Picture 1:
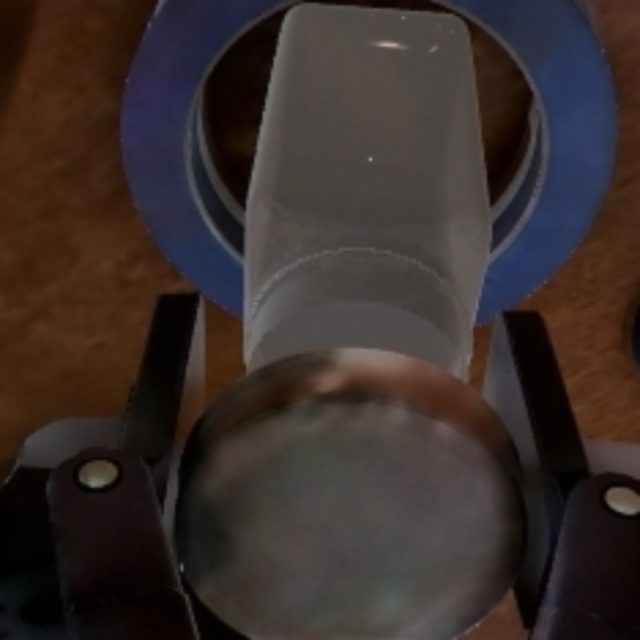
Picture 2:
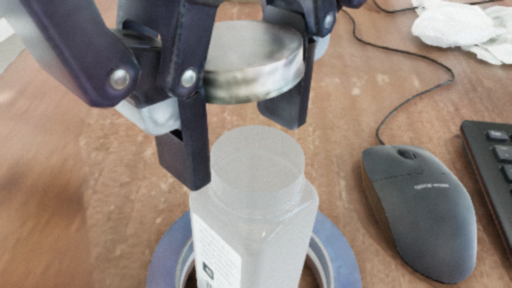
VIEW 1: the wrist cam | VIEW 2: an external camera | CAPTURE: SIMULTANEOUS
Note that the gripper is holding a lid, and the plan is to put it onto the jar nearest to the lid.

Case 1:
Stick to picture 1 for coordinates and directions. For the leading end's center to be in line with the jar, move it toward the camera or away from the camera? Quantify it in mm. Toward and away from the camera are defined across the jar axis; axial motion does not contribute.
11 mm away
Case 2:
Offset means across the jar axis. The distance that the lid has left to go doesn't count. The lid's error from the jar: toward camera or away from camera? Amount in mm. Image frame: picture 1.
Toward camera, 11 mm.
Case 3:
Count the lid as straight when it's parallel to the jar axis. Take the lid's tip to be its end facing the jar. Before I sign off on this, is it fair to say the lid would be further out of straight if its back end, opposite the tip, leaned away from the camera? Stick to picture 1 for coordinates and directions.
No
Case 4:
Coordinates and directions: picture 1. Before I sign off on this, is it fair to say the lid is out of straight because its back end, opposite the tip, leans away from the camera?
No
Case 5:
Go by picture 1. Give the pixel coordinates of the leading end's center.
[349, 491]
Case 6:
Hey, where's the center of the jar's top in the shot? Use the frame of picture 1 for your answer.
[356, 389]
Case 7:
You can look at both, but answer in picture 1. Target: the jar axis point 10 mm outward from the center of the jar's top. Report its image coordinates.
[354, 432]
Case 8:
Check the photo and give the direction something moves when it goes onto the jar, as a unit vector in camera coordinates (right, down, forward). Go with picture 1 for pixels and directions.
[0.07, -0.69, 0.72]
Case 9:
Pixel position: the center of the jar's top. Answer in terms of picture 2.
[257, 155]
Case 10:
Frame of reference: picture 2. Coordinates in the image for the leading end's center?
[237, 71]
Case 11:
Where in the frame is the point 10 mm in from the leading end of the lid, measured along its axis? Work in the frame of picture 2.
[234, 43]
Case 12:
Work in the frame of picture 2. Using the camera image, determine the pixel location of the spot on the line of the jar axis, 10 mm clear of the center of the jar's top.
[259, 136]
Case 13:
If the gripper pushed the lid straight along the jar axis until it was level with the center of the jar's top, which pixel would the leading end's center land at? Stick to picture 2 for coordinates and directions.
[235, 142]
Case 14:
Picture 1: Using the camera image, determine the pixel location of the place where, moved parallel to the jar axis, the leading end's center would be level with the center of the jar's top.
[355, 336]
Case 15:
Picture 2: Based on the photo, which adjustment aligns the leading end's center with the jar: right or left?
right
